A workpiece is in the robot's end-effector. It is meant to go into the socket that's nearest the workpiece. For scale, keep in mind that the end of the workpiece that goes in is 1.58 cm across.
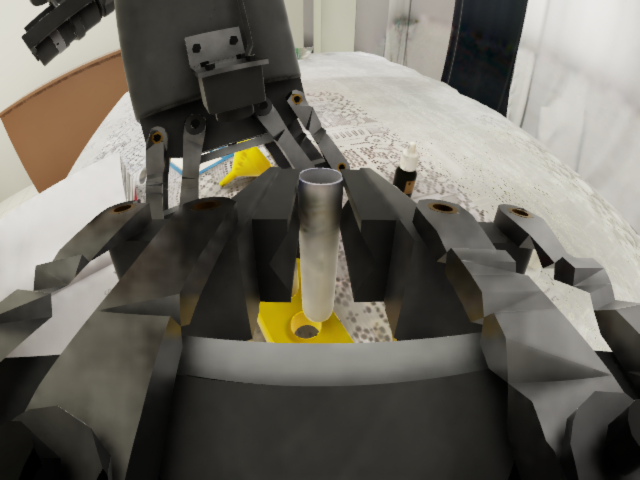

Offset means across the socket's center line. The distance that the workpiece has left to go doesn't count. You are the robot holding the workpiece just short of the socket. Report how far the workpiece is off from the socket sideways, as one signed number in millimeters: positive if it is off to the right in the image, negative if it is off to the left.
+6 mm
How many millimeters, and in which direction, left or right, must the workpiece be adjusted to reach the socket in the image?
6 mm, left
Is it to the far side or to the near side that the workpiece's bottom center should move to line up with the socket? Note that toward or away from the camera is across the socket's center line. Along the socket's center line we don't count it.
near side
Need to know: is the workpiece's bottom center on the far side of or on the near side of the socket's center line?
far side
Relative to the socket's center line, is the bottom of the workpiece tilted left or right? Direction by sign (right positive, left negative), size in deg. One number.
-1
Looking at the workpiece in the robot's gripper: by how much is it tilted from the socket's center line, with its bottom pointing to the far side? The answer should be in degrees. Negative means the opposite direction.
-13
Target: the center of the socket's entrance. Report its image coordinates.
[306, 324]
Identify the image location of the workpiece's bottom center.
[317, 314]
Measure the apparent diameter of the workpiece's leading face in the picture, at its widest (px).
25
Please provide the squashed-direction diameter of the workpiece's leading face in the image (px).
19
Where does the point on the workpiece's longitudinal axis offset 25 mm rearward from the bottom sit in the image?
[318, 279]
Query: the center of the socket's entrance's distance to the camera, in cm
15.1 cm
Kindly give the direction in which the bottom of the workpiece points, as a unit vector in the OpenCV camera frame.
[-0.02, 0.82, 0.58]
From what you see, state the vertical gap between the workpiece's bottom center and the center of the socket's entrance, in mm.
5
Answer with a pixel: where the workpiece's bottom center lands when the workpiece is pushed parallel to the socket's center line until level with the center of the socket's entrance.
[317, 318]
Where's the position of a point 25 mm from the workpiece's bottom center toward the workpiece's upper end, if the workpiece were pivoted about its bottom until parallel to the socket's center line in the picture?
[317, 289]
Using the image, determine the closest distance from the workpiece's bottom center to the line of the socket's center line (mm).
7
